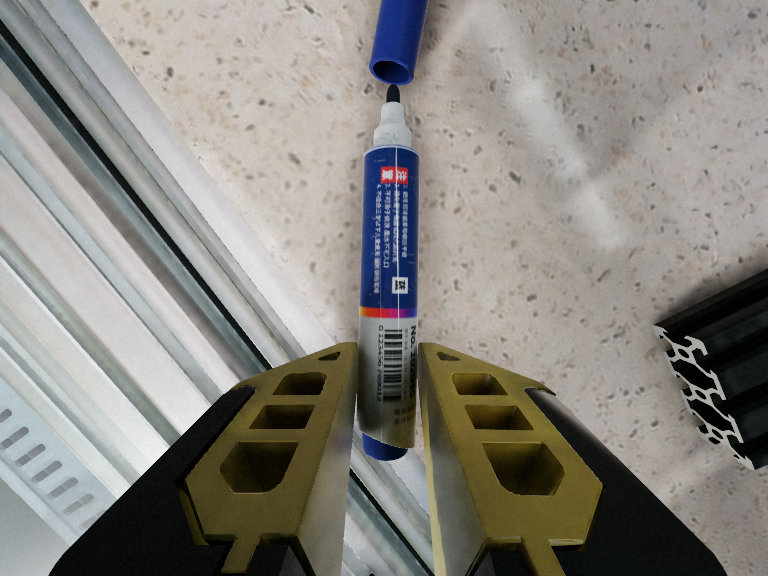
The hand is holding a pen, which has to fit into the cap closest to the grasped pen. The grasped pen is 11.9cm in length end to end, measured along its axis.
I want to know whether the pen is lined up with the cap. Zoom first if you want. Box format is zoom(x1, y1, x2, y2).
zoom(320, 30, 490, 200)
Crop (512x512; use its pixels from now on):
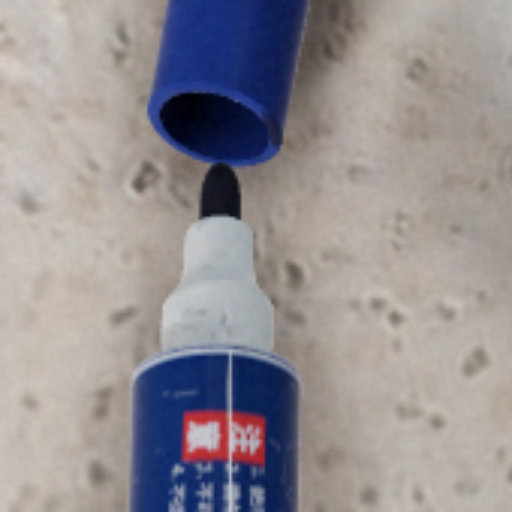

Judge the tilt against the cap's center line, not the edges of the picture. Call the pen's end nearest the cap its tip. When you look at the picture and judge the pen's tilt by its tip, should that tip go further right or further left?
The tip should go further right.

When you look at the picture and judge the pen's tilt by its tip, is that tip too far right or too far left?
The tip is too far left.

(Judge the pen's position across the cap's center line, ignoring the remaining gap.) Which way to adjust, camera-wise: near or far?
Far.

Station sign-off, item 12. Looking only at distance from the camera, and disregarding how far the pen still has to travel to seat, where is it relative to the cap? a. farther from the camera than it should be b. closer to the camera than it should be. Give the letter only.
b

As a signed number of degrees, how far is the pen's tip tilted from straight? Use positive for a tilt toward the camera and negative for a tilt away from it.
-10°

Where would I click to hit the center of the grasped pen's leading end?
(221, 165)

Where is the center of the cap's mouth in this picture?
(214, 129)

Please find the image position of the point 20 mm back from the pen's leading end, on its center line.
(217, 349)

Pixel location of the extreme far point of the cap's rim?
(209, 158)

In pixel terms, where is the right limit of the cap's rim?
(268, 143)

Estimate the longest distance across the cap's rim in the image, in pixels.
112 px

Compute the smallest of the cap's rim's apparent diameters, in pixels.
62 px

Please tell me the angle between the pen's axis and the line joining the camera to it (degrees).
55°

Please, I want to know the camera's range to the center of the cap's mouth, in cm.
12.2 cm

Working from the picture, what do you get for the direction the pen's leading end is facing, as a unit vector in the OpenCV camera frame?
[0.02, -1.00, 0.00]

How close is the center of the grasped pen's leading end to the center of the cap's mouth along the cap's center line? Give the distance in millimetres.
5.3 mm

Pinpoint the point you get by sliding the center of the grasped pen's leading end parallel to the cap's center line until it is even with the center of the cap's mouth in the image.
(231, 111)

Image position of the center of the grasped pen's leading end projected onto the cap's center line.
(205, 180)
